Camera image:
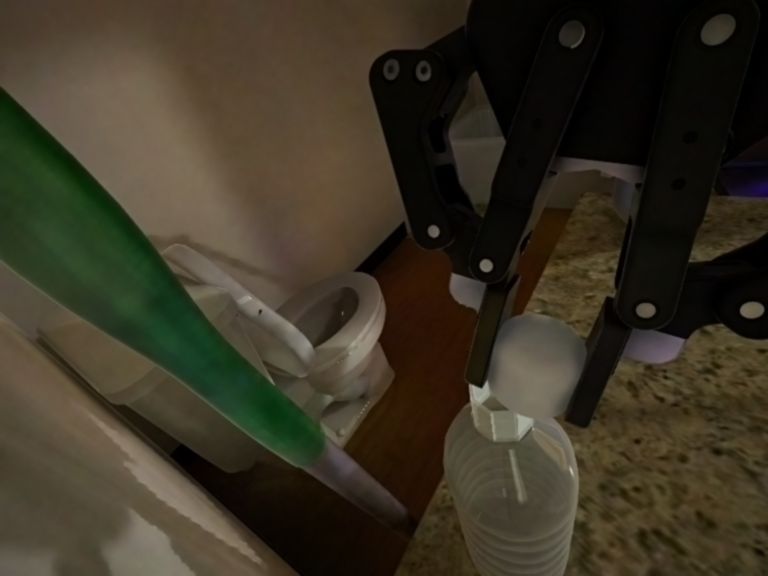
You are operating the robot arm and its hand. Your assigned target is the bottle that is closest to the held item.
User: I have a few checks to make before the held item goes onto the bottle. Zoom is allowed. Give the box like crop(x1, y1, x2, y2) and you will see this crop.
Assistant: crop(430, 270, 640, 480)
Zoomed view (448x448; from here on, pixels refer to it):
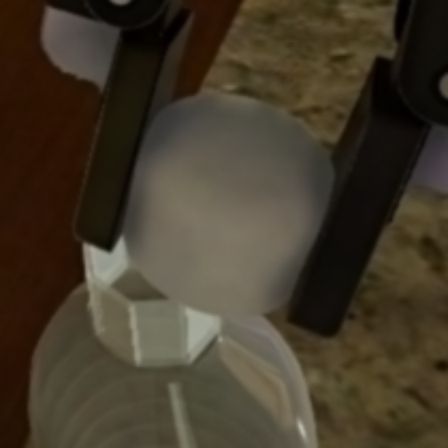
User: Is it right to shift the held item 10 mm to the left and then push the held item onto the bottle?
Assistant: Not yet. Tilt the held item's rear end 10.7 degrees to the left, pivoting on its leading end. Then make that move, and guide it straight on.
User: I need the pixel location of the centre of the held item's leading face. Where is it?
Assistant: [211, 238]
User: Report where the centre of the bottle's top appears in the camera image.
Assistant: [147, 251]
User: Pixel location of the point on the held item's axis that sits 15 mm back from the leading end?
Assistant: [229, 180]
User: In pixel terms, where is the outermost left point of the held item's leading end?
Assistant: [120, 227]
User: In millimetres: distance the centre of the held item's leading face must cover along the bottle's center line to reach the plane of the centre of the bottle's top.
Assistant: 5 mm
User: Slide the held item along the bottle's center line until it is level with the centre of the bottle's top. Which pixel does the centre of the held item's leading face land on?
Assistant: [211, 257]
